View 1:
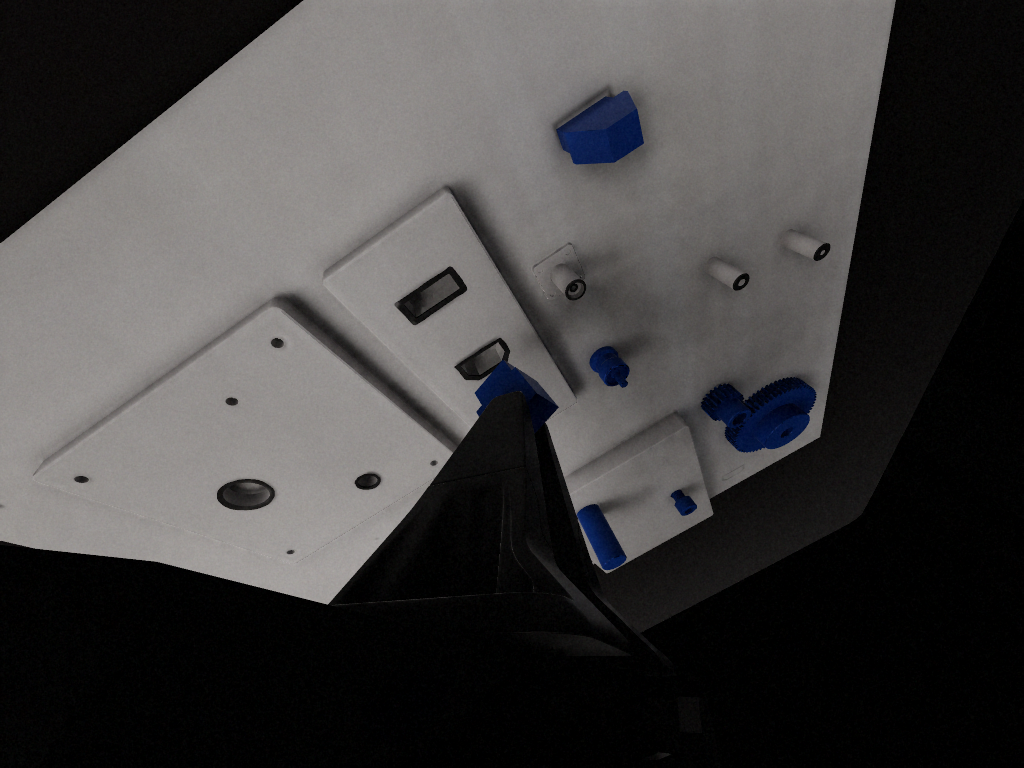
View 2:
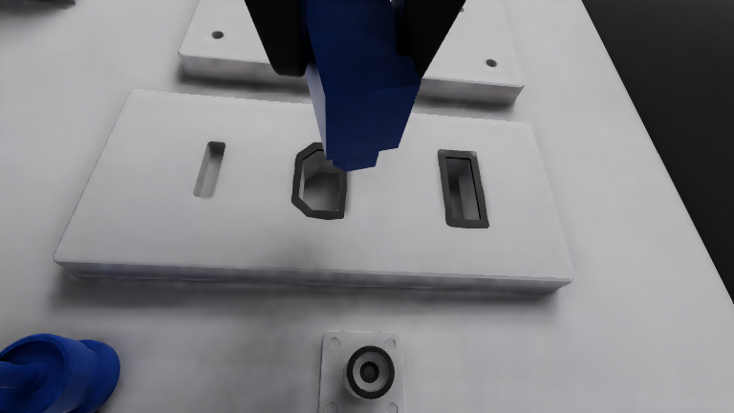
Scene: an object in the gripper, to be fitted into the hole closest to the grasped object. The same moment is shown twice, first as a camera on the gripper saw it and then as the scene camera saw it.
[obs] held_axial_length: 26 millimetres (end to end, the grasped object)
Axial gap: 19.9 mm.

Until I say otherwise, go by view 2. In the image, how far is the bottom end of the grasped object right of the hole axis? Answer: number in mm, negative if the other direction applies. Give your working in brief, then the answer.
Leading end at (345, 134), hole at (320, 178)
Gap along the axis ≈ 19.9 mm
Pushed straight in, it lands at (341, 186)
Its miss has a component of 21.4 px right
Scale that way ≈ 3.97 px/mm
Offset = 21.4 / 3.97 = 5.4 mm
Answer: +5.4

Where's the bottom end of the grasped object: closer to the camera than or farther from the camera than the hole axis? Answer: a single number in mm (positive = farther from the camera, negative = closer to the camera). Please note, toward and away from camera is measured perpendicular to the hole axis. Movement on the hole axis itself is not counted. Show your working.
View 2: leading end at (345, 134), hole at (320, 178)
View 1: leading end at (496, 380), hole at (485, 362)
Let g be the gap along the axis, d the offset away from view 2's camera, and s the offset to the right in view 2
s ≈ 5.4 mm
In view 2 it looks 8.8 mm out along the axis: 0.55 g + 0.84 d - 0.05 s = 8.8
In view 1 it looks 0.9 mm across the axis (right is positive): -0.97 d - 0.23 s = 0.9
Solving: g = 19.9 mm, d = -2.2 mm
Answer: -2.2

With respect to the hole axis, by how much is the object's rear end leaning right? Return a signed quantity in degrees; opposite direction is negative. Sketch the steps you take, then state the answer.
Leading end at (345, 134)
20 mm back along its center line: (352, 59)
If it were straight, that would be at (353, 47)
The difference has a component of 1.4 px left
At about 6.68 px/mm, that's 1.4 / 6.68 = 0.2 mm
Its rear end leans asin(0.2 / 20) = 1° that way, so its leading end points right
Answer: -1

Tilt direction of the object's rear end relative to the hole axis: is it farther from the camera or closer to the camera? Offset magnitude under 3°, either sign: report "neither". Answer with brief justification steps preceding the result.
Leading end at (345, 134)
20 mm back along its center line: (352, 59)
If it were straight, that would be at (353, 47)
The difference has a component of 11.6 px closer to the camera
At about 4.44 px/mm, that's 11.6 / 4.44 = 2.6 mm
Its rear end leans asin(2.6 / 20) = 7° that way, so its leading end points farther from the camera
Answer: Closer
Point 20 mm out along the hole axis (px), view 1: (498, 392)
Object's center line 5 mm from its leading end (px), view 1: (501, 388)
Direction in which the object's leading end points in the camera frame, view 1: [-0.41, -0.55, 0.73]
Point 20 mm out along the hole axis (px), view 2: (319, 124)
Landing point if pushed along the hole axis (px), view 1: (482, 351)
